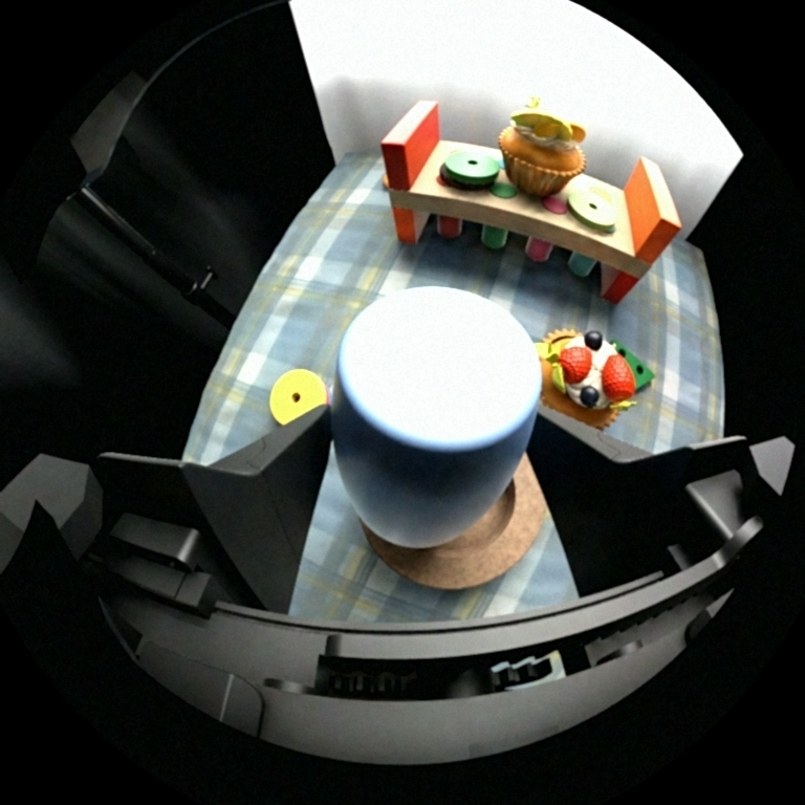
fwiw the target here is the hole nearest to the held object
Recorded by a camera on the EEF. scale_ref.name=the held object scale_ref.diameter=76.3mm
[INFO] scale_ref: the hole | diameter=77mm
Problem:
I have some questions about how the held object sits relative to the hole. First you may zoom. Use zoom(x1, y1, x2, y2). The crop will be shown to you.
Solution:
zoom(260, 290, 620, 650)
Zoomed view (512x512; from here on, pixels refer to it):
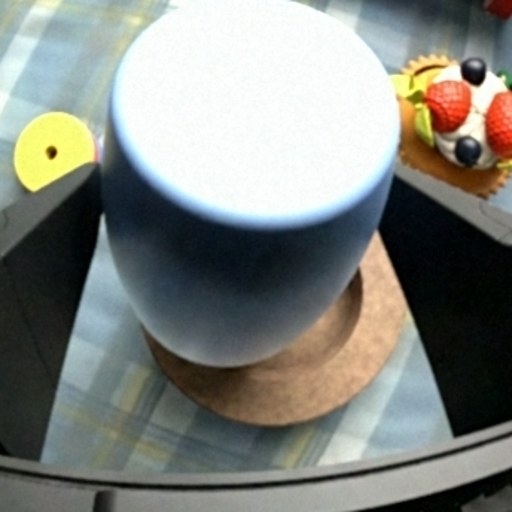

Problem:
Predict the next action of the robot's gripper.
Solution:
Tilt the held object's back end 6° left and 17° toward the bottom of the picture, pivoting on its leading end. Move the held object 20 mm right and 12 mm toward the bottom of the picture. Then push it straight in.
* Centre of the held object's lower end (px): [226, 267]
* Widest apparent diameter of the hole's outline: 179 px
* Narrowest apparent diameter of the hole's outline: 174 px
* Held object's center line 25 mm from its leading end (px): [230, 245]
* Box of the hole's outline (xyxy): [185, 204, 363, 381]
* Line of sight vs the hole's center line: 5°
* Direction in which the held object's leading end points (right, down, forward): [-0.01, 0.51, 0.86]
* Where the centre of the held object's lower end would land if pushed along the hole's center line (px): [228, 267]
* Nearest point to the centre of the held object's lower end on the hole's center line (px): [278, 297]
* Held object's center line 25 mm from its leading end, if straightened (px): [222, 267]
